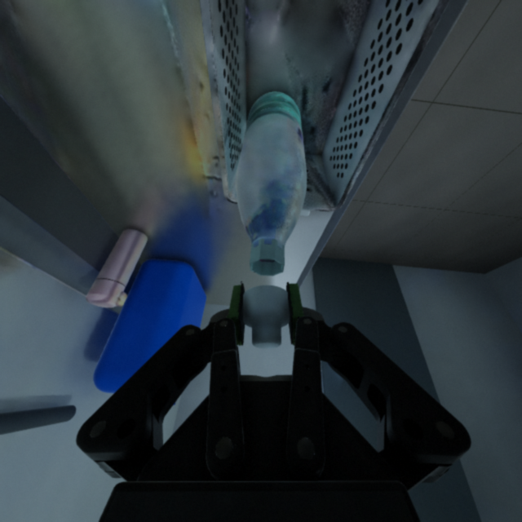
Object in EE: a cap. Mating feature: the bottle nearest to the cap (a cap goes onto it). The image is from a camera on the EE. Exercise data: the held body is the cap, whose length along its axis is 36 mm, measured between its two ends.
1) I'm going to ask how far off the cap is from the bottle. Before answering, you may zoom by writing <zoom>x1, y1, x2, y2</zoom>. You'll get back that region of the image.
<zoom>190, 250, 340, 400</zoom>
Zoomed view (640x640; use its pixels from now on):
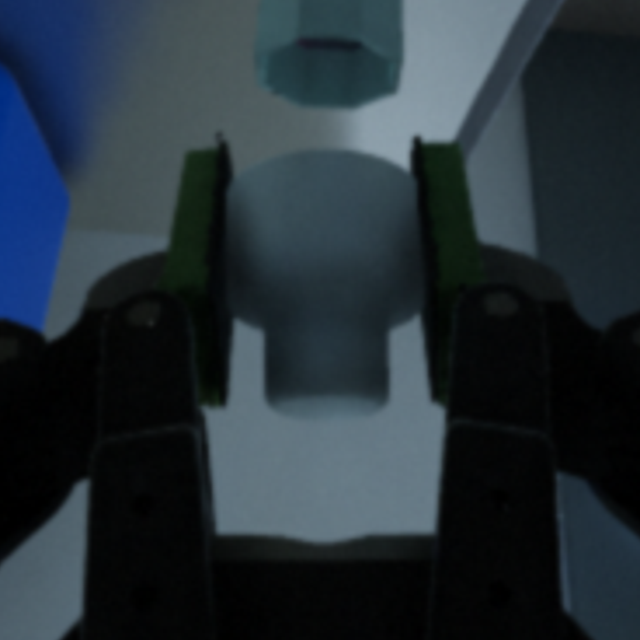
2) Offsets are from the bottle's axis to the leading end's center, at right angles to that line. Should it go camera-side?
Yes.
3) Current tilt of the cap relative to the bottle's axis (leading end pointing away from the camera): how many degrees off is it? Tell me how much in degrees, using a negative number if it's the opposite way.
3
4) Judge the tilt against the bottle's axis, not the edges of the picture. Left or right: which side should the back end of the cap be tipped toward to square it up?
Left
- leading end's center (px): [323, 193]
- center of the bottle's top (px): [327, 74]
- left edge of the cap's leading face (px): [226, 192]
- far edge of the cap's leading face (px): [321, 233]
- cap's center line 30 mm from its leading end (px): [326, 368]
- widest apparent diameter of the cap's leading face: 195 px
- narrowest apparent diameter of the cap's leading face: 88 px
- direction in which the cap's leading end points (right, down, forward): [0.00, -0.81, 0.59]
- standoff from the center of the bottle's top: 22 mm
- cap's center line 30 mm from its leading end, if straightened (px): [315, 371]
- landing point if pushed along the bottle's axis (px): [329, 83]
